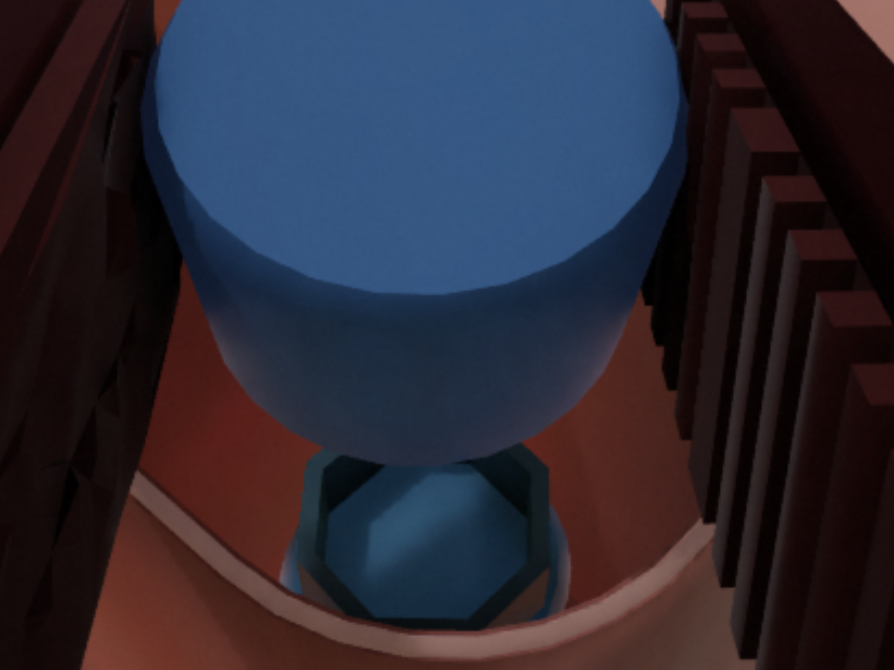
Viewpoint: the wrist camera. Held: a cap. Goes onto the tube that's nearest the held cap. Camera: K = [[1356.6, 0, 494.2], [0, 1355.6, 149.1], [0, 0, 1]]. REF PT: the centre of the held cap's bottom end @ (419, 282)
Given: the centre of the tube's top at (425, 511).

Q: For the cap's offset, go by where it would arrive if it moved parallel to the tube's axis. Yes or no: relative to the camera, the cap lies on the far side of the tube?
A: Yes
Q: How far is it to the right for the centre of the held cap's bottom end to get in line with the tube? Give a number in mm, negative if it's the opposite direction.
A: 0.1
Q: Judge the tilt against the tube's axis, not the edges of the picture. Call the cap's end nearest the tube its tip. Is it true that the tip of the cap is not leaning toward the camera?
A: Yes
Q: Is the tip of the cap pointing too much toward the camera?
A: No
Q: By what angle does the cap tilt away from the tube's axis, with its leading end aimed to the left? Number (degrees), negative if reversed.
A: 1
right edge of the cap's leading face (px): (621, 278)
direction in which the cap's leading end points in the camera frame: [-0.05, 0.59, 0.81]
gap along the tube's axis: 28.8 mm
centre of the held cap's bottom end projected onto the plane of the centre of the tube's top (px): (423, 490)
